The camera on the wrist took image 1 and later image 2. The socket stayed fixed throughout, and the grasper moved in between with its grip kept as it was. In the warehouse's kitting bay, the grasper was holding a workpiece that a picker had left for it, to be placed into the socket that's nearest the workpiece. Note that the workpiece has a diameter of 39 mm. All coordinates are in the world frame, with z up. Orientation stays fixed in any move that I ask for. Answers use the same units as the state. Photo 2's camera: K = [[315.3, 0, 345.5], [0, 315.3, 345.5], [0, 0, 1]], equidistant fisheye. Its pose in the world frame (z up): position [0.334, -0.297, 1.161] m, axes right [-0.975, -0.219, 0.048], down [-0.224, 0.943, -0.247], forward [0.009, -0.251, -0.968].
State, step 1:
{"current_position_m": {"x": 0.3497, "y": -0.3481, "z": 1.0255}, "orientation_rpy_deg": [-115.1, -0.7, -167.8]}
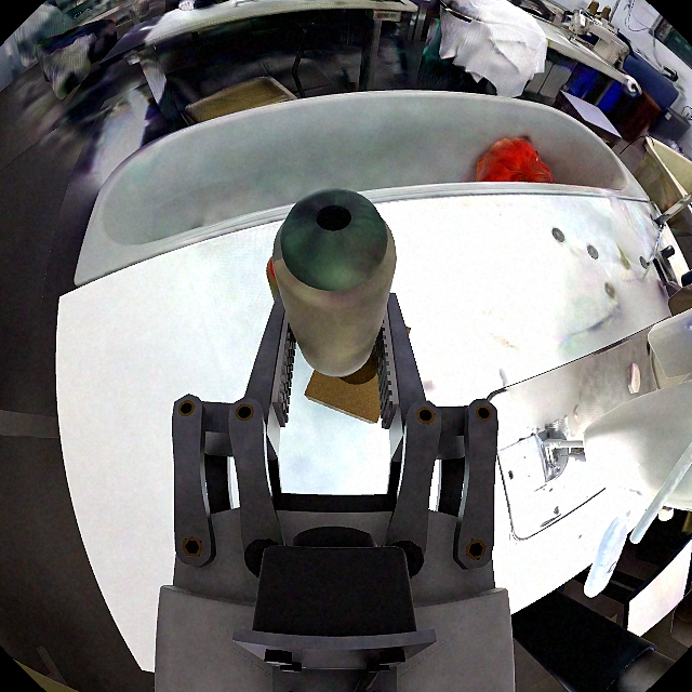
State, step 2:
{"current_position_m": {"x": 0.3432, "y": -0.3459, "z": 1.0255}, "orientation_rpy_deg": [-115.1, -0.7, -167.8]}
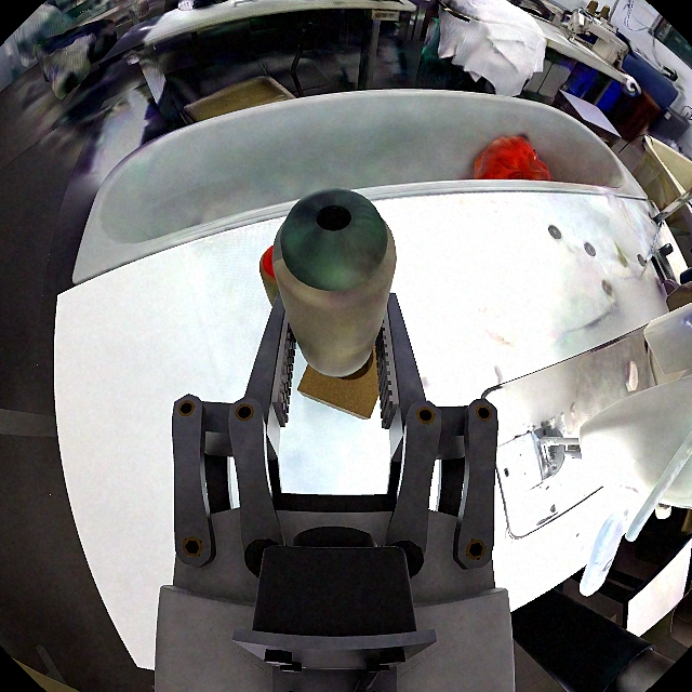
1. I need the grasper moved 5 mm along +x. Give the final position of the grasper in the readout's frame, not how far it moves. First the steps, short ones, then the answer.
Now at {"x": 0.3432, "y": -0.3459, "z": 1.0255}
Move by {"x": 0.0050, "y": 0.0000, "z": 0.0000}
x: 0.3432 + 0.0050 = 0.3482
y: -0.3459 + 0.0000 = -0.3459
z: 1.0255 + 0.0000 = 1.0255
=> {"x": 0.3482, "y": -0.3459, "z": 1.0255}

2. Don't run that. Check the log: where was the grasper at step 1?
{"x": 0.3497, "y": -0.3481, "z": 1.0255}

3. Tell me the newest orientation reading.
[-115.1, -0.7, -167.8]

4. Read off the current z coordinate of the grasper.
1.0255 m
